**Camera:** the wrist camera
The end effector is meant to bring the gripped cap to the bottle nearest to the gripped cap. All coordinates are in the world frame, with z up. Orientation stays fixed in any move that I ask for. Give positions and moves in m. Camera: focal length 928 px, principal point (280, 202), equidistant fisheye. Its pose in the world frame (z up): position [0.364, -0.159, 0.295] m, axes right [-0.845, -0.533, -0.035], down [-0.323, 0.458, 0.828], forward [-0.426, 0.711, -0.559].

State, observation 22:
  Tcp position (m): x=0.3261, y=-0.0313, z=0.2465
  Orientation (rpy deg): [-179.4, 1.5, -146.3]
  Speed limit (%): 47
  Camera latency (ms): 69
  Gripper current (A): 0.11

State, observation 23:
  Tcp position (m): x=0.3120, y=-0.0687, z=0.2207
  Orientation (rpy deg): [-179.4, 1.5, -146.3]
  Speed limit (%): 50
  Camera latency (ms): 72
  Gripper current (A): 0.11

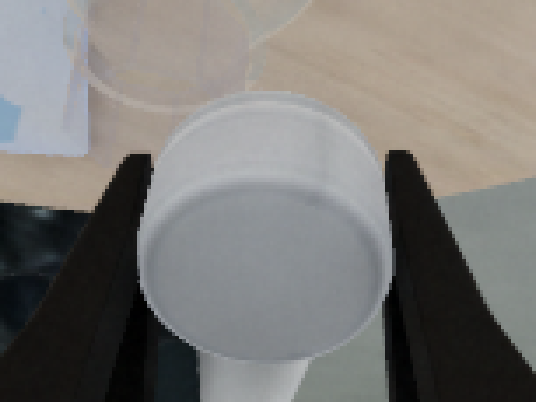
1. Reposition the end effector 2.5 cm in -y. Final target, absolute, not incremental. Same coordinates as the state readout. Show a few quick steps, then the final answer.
Now at x=0.3120, y=-0.0687, z=0.2207
Move by x=0.0000, y=-0.0250, z=0.0000
x: 0.3120 + 0.0000 = 0.3120
y: -0.0687 - 0.0250 = -0.0937
z: 0.2207 + 0.0000 = 0.2207
Final answer: x=0.3120, y=-0.0937, z=0.2207
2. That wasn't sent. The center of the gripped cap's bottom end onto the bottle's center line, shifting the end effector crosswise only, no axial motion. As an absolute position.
x=0.3286, y=-0.0619, z=0.2207
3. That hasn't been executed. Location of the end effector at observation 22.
x=0.3261, y=-0.0313, z=0.2465
